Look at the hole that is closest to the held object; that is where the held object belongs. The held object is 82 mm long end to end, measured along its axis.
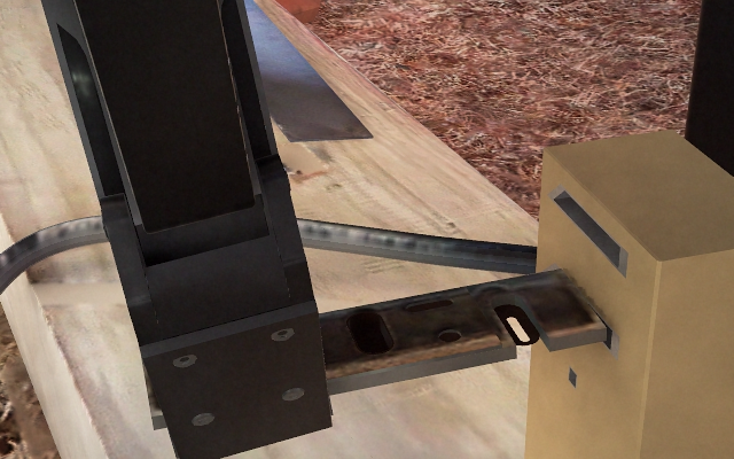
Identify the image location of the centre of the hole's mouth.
(578, 302)

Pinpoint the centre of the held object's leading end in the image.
(578, 297)

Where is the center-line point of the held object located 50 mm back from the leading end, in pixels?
(319, 348)

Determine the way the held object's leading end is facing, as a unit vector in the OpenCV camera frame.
[0.97, -0.17, 0.18]

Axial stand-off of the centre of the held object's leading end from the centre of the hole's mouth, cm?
0.13 cm

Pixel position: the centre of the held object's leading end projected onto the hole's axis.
(572, 303)

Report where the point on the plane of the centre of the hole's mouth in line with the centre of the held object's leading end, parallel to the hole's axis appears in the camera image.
(585, 296)

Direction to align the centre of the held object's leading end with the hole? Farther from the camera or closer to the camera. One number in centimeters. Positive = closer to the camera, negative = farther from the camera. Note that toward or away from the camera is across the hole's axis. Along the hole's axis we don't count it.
-0.36

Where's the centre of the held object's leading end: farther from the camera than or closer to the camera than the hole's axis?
Closer

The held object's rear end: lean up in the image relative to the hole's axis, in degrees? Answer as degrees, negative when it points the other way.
-1

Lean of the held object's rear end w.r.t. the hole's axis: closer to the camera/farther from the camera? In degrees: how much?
Farther, 5 degrees
